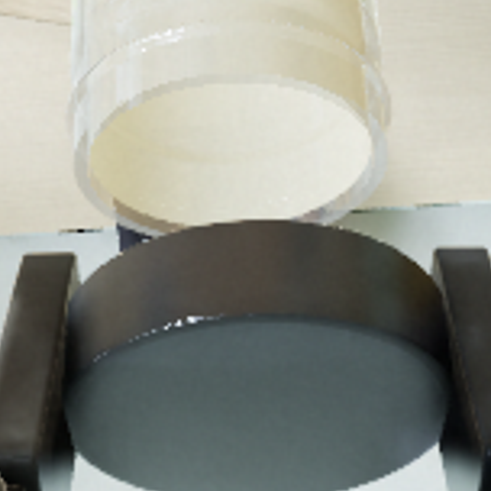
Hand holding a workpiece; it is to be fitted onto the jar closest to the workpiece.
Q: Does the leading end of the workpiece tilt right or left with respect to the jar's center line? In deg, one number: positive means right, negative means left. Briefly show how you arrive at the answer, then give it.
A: Leading end at (254, 335)
10 mm back along its center line: (257, 402)
If it were straight, that would be at (258, 406)
The difference has a component of 0.8 px left
At about 7.85 px/mm, that's 0.8 / 7.85 = 0.1 mm
Its tail end leans asin(0.1 / 10) = 1° that way, so its leading end points right
=> 1

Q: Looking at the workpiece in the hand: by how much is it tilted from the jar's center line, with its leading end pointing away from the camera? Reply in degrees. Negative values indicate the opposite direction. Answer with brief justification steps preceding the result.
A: If it were straight, the workpiece would be seen about 66° from end-on
It's seen about 58° from end-on
Its tail end leans 66 - 58 = 8° towards the camera, so its leading end points away from the camera
=> 8
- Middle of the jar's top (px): (231, 169)
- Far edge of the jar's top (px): (236, 245)
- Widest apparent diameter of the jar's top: 318 px
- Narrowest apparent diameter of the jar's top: 171 px
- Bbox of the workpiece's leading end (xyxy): [62, 217, 446, 424]
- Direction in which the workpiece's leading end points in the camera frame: [-0.03, -0.79, 0.61]
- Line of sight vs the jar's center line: 57 deg
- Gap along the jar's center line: 26.4 mm
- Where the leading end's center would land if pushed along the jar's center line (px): (245, 167)
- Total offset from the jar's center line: 2.1 mm
